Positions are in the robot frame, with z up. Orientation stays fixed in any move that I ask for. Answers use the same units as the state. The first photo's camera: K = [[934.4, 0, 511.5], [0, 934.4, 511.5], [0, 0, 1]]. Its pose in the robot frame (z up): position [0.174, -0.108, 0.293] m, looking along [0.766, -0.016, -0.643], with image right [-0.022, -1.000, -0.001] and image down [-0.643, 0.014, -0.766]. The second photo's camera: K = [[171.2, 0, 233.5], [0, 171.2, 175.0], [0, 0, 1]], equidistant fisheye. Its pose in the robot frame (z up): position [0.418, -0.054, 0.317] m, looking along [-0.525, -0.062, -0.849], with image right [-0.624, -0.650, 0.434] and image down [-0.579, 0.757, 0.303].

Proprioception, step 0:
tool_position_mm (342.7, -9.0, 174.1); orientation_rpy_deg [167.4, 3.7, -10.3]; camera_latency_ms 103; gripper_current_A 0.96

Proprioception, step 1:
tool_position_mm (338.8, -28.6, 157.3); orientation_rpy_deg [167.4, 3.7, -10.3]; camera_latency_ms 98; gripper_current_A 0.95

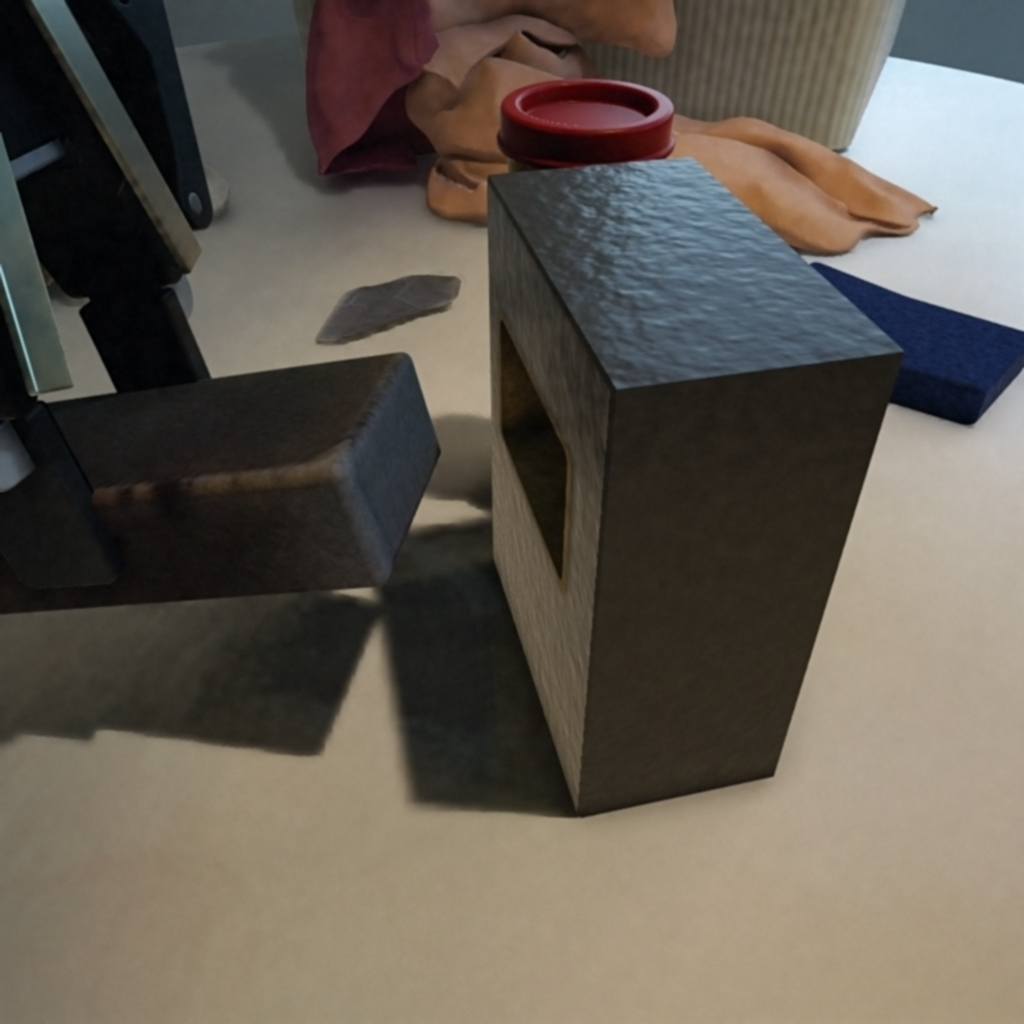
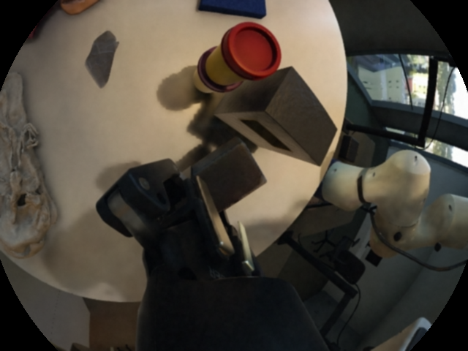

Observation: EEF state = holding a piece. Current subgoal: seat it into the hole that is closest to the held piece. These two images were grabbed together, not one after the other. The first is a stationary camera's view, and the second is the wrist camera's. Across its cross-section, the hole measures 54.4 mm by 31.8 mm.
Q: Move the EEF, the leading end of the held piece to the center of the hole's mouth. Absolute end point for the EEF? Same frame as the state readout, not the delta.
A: (344.5, -55.1, 157.4)
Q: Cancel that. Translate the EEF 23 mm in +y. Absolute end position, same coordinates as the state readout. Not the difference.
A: (338.8, -5.6, 157.3)
